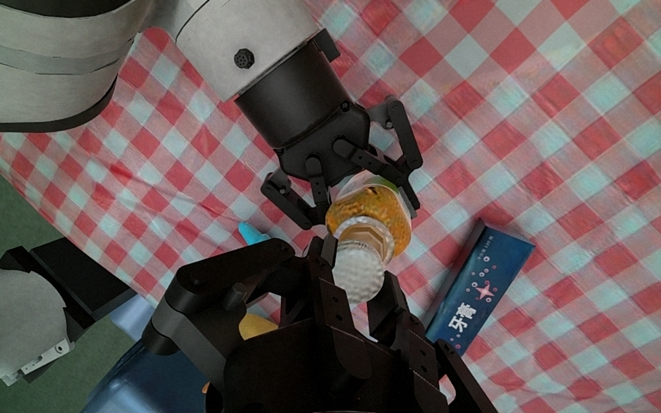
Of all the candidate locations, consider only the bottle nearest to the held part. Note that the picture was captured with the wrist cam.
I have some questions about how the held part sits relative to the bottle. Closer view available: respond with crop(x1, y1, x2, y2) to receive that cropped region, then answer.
crop(310, 230, 410, 330)
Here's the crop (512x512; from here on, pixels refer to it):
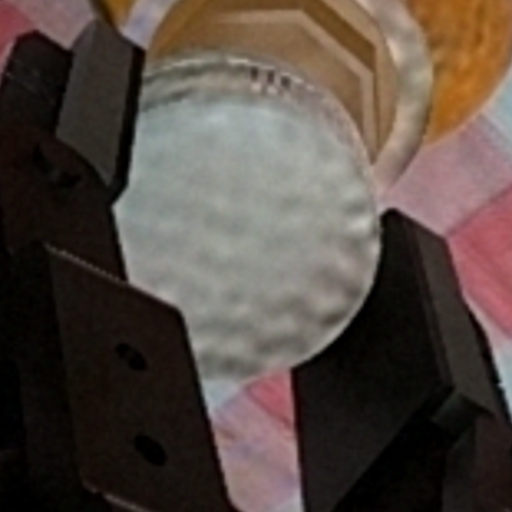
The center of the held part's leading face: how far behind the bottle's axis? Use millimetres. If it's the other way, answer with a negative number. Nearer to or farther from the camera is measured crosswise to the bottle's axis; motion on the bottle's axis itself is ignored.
2
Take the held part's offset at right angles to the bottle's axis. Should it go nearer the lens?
Yes
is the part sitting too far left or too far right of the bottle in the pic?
too far left
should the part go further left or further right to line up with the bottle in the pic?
further right
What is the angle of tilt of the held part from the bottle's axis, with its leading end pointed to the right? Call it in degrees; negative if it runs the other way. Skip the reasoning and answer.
-8
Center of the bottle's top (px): (261, 118)
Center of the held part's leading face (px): (216, 189)
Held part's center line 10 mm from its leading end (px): (217, 229)
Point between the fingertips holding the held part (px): (218, 213)
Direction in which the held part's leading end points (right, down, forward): [0.05, -0.27, 0.96]
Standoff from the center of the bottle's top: 17 mm
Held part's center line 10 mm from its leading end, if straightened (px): (204, 228)
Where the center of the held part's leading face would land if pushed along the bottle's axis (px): (234, 128)
